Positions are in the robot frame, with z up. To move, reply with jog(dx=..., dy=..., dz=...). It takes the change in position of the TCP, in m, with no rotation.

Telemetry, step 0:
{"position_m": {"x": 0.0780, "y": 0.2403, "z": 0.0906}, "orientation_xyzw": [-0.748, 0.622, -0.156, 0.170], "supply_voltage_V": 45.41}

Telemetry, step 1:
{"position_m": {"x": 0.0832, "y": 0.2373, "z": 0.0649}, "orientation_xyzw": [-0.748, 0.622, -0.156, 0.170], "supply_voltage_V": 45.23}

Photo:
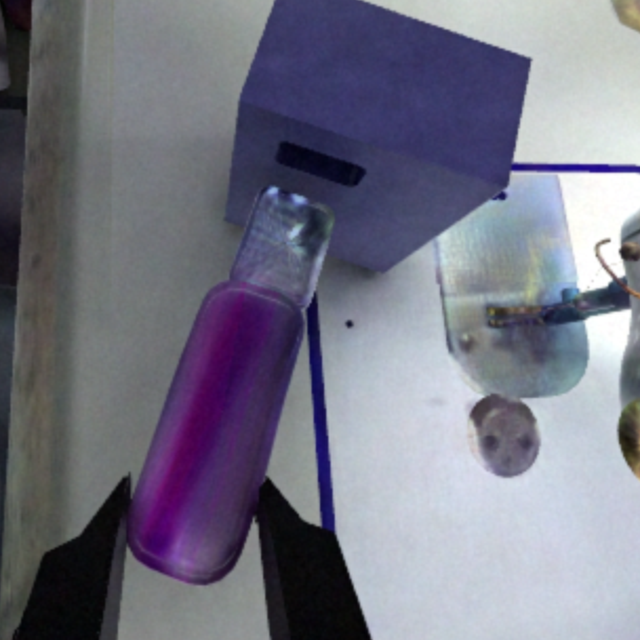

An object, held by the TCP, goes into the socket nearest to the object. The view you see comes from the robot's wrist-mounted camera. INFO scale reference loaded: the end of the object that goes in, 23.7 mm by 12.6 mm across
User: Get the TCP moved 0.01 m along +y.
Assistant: jog(dx=0.0000, dy=0.0100, dz=0.0000)

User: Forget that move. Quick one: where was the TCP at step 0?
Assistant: {"x": 0.0780, "y": 0.2403, "z": 0.0906}
